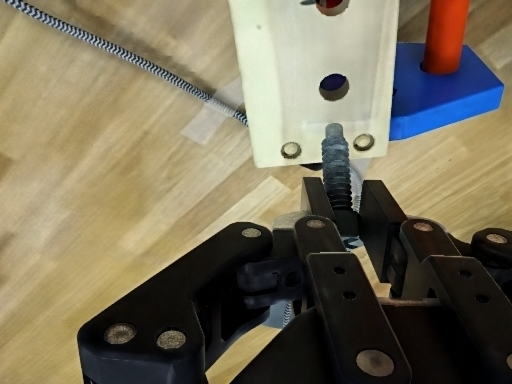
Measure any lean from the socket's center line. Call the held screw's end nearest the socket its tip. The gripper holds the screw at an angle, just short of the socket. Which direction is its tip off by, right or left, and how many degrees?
Right, 9 degrees
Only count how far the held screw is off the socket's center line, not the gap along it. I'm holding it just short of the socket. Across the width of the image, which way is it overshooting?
To the left.
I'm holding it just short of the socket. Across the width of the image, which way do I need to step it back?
To the right.
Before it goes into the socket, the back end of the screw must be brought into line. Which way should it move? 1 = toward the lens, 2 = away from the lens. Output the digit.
1
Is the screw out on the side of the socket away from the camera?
Yes
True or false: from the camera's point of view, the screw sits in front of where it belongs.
False
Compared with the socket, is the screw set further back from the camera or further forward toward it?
Further back
